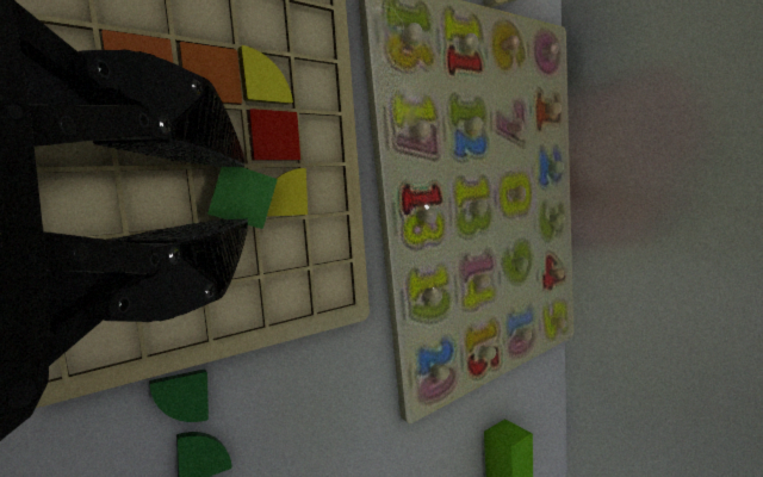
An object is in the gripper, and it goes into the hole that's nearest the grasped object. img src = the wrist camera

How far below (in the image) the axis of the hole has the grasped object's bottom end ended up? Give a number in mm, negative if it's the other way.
0.2
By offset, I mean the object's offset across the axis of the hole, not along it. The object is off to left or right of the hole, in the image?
Right
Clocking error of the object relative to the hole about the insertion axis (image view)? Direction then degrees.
CW 21.4 deg
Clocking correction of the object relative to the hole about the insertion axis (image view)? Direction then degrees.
CCW 21.4 deg
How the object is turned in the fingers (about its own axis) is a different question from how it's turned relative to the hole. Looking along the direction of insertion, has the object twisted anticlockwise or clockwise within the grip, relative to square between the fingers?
clockwise
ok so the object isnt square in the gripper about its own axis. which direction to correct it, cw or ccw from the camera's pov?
ccw
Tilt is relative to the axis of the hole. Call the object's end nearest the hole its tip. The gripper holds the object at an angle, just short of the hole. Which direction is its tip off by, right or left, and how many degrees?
Right, 8.8 degrees
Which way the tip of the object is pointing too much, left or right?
It points too much to the right.
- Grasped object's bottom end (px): (242, 196)
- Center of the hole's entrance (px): (224, 195)
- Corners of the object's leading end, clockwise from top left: (222, 161), (275, 179), (261, 228), (207, 213)
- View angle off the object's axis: 7.0°
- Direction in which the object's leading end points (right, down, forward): [-0.44, -0.09, 0.89]
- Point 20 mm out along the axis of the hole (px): (234, 195)
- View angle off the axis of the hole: 13.5°
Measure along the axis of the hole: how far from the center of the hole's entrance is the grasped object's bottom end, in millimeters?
Can't tell exactly from nearly end-on: probably 0 to 20 mm. A side view would help.
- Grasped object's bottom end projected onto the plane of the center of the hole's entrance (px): (235, 196)
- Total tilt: 8.8°
